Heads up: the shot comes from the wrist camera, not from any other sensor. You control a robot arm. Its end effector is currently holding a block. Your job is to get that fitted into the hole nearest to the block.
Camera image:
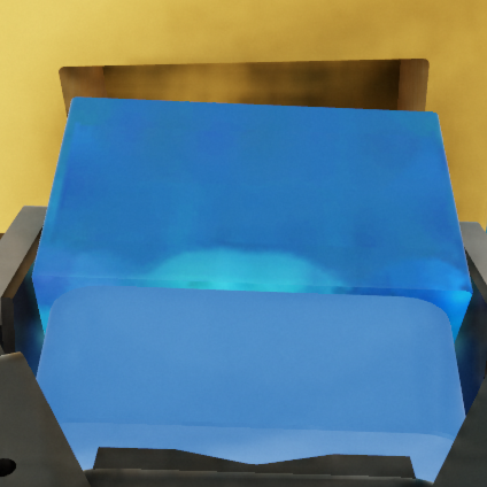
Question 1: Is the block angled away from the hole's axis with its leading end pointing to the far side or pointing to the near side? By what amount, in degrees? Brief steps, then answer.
Leading end at (249, 224)
30 mm back along its center line: (246, 359)
If it were straight, that would be at (245, 341)
The difference has a component of 19.9 px to the far side
At about 4.02 px/mm, that's 19.9 / 4.02 = 5.0 mm
Its back end leans asin(5.0 / 30) = 10° that way, so its leading end points to the near side
Final answer: 10° to the near side
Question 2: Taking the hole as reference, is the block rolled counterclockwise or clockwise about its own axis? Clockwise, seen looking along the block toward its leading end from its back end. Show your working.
Across its leading end, its midline runs from (87, 217) to (409, 230)
Matched to the hole, that would run from (89, 226) to (411, 222)
So it's rolled about 5° clockwise
Final answer: clockwise
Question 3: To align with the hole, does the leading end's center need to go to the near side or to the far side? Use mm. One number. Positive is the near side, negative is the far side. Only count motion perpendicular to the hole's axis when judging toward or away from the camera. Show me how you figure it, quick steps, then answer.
Leading end at (249, 224), hole at (249, 207)
Gap along the axis ≈ 6.4 mm
Pushed straight in, it lands at (250, 203)
Its miss has a component of 4.0 px to the near side
Scale that way ≈ 3.87 px/mm
Offset = 4.0 / 3.87 = 1.0 mm
Final answer: -1.0
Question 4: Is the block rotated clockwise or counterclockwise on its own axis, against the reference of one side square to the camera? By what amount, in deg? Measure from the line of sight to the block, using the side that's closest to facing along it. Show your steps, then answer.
Across its leading end, its midline runs from (87, 217) to (409, 230)
Square to the camera, that would run from (87, 220) to (410, 228)
So it's rolled about 1° clockwise
Final answer: 1° clockwise
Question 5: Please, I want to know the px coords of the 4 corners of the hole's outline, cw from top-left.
(57, 65), (430, 58), (405, 322), (106, 325)
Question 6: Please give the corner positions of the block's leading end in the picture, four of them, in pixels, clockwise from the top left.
(70, 96), (441, 112), (385, 322), (100, 311)
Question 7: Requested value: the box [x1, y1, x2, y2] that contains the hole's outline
[57, 58, 430, 325]
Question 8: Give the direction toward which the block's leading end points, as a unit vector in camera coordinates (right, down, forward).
[0.01, -0.72, 0.70]
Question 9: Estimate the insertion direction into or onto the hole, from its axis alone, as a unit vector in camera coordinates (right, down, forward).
[0.01, -0.59, 0.81]
